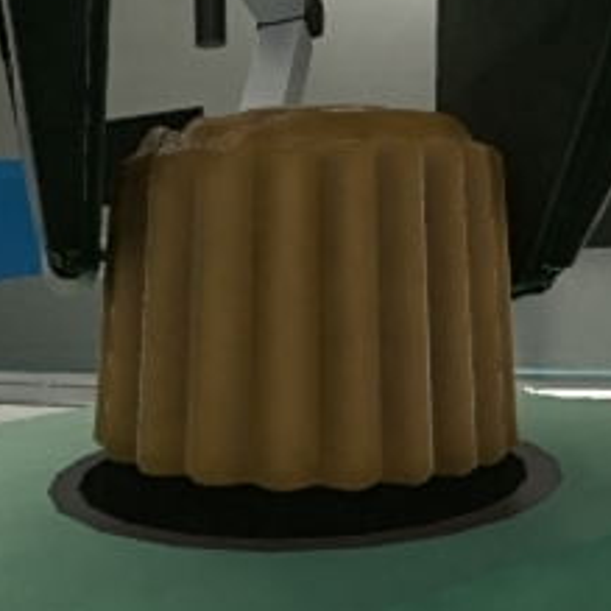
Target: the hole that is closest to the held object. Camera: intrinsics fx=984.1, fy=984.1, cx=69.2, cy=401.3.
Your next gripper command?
Swing the held object's top 3° to the left, pivoting on its bottom. Shift the held object 2.2 mm nearer to the camera. Then guide it straight in.

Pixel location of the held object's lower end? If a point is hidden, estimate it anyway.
[298, 436]

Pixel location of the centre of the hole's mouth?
[294, 467]

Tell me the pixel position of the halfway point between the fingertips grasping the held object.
[341, 270]

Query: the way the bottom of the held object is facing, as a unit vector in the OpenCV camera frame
[0.03, 0.98, 0.18]

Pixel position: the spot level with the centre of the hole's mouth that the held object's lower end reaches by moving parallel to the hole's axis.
[299, 459]

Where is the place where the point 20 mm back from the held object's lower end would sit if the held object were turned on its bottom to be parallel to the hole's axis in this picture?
[287, 146]

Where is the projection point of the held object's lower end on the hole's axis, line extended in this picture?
[293, 443]
